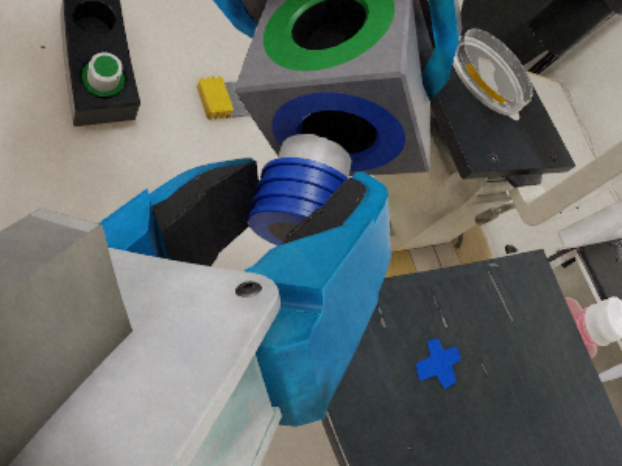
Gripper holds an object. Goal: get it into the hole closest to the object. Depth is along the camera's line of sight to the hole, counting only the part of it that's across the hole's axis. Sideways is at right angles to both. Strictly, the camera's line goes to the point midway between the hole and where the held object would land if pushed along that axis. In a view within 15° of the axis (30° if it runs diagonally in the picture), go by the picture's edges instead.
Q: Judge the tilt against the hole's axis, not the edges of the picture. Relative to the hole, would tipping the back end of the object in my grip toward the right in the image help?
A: Yes
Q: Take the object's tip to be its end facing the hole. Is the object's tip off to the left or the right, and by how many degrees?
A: The right, 5°
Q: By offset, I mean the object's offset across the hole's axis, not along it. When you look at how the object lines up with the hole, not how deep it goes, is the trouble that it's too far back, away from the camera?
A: Yes
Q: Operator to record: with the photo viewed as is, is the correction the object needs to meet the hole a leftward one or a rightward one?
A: Rightward
